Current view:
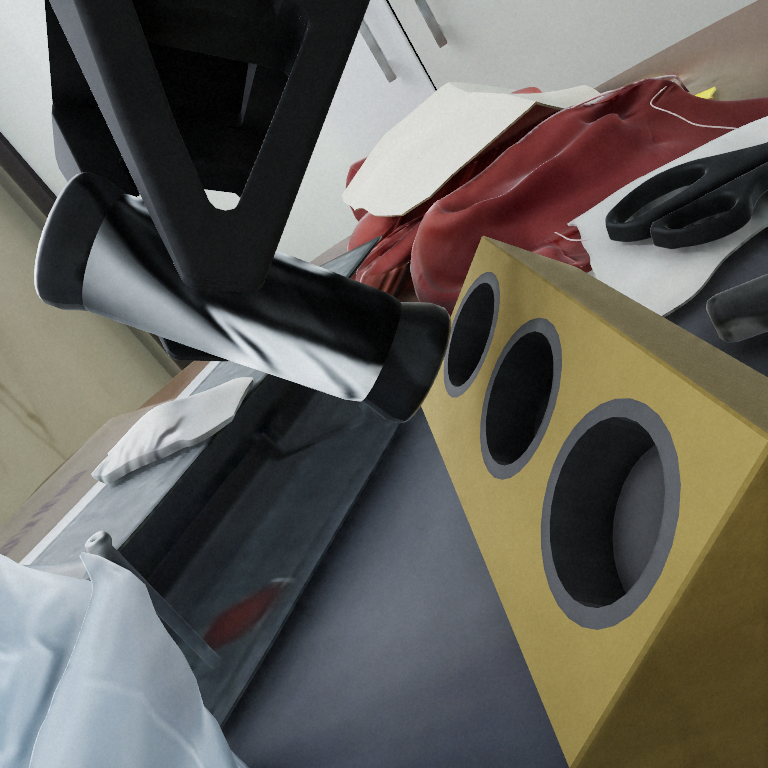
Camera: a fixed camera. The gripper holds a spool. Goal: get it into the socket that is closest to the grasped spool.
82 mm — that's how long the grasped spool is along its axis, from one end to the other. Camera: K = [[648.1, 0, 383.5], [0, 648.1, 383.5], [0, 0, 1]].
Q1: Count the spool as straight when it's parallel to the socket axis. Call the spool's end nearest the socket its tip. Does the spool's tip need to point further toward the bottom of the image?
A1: No

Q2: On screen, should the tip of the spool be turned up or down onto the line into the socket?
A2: up

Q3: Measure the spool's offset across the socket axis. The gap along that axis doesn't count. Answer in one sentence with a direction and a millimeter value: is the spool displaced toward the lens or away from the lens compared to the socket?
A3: It is displaced 6.3 mm away from the lens.

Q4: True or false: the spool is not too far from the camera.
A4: False

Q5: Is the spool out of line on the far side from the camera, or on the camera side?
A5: On the far side from the camera, 6.3 mm.

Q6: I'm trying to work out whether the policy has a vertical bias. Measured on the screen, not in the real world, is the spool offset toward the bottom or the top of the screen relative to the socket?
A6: Top

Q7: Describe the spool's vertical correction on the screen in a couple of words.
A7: Move it down
